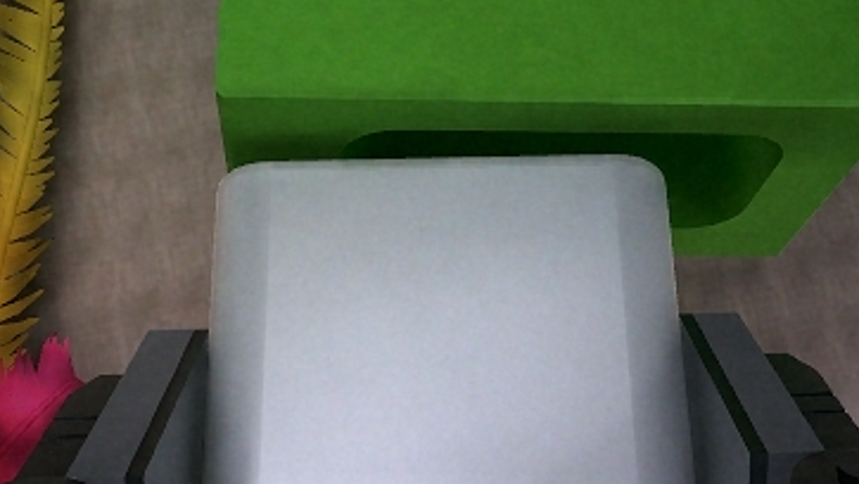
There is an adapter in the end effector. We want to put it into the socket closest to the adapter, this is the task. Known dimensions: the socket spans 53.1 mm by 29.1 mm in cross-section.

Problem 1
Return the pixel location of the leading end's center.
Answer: x=442, y=199

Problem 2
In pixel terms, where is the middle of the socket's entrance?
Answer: x=555, y=183

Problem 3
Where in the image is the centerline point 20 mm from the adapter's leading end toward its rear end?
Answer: x=446, y=361

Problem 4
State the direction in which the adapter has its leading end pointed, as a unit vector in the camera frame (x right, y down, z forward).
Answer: [-0.04, -0.90, 0.43]

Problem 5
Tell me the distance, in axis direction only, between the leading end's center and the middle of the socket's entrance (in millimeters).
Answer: 3.0

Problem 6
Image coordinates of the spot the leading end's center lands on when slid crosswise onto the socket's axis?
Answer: x=556, y=206

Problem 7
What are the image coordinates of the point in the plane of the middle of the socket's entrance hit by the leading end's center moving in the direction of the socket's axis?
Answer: x=442, y=176

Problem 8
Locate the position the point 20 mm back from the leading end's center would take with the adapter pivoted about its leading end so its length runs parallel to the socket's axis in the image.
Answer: x=447, y=360

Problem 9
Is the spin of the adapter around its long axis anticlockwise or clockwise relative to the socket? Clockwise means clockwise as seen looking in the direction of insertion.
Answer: Anticlockwise

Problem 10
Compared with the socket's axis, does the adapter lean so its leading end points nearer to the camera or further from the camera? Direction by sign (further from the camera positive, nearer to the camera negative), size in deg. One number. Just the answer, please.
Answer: 0

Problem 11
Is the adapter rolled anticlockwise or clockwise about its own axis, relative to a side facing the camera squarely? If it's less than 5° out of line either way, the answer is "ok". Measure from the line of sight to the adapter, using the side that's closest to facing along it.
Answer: ok

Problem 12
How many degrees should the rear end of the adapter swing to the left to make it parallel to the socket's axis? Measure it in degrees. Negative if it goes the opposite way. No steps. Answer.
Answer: 0

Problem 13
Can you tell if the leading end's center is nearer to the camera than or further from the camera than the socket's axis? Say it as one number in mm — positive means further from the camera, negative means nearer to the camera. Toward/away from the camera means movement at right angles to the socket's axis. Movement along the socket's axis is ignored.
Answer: -3.9

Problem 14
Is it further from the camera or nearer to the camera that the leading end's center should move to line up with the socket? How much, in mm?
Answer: 3.9 mm further

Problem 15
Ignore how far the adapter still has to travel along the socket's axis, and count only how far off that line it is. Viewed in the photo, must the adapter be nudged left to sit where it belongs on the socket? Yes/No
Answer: No

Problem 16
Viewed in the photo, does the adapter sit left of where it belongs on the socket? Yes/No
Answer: Yes
